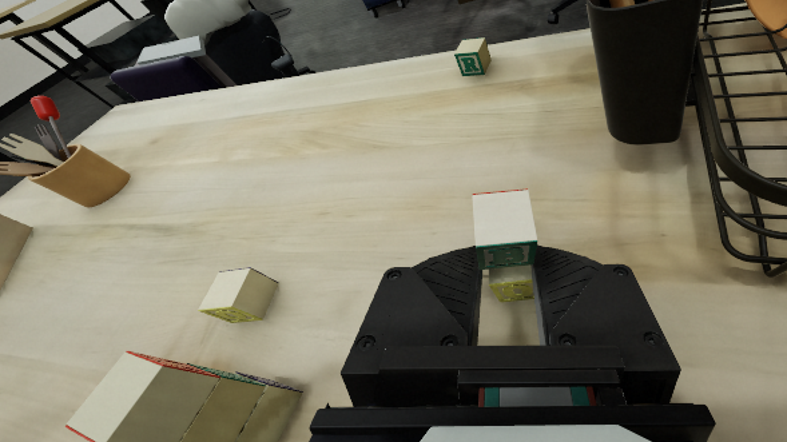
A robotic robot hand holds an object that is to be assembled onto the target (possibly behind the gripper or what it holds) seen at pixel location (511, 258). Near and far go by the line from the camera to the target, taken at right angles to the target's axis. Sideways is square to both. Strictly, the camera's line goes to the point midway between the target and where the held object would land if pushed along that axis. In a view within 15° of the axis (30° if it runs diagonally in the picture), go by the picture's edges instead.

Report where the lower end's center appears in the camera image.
x=503, y=242
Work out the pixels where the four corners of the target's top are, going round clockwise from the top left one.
x=488, y=240, x=533, y=233, x=537, y=279, x=488, y=285
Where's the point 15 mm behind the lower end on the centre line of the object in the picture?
x=503, y=229
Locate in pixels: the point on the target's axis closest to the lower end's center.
x=504, y=242
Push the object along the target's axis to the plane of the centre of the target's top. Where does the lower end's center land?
x=511, y=258
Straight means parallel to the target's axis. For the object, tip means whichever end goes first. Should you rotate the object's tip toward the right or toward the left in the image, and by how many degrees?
Toward the right, 10°
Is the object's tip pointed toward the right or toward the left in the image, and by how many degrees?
Toward the left, 10°
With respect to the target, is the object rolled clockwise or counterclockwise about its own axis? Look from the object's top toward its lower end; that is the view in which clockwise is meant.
counterclockwise
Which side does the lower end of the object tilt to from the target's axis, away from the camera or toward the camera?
away
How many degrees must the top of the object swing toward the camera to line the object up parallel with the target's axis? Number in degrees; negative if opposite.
-9
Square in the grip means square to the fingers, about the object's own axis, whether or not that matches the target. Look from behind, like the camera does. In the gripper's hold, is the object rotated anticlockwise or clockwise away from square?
It's rotated anticlockwise by 5 degrees.
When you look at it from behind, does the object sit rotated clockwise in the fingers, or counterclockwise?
counterclockwise
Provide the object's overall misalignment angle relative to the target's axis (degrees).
14°
